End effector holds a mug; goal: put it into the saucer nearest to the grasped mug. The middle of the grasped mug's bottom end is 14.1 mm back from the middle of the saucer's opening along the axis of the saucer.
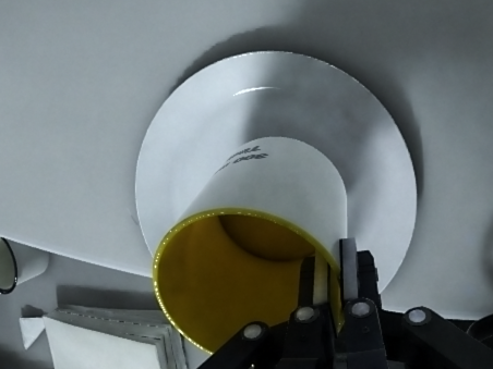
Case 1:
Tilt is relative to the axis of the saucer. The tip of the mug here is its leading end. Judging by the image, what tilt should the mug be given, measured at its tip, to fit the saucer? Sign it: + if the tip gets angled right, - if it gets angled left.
3°

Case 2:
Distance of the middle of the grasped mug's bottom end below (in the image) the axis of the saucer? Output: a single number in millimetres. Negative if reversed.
-4.0

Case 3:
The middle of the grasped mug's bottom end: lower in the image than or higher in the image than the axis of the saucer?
higher

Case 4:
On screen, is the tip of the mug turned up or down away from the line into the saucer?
up

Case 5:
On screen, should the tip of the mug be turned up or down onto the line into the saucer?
down

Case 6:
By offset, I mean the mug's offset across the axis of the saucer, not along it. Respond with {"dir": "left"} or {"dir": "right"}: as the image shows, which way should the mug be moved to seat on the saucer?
{"dir": "left"}

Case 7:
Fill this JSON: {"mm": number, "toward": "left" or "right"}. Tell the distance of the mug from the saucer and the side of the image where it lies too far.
{"mm": 11.5, "toward": "right"}
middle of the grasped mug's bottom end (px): (279, 200)
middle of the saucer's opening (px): (266, 202)
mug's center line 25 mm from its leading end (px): (272, 219)
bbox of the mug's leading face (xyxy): [215, 136, 346, 256]
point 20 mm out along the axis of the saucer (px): (258, 208)
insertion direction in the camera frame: [0.04, -0.08, 1.00]
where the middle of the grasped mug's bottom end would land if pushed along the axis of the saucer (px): (284, 196)
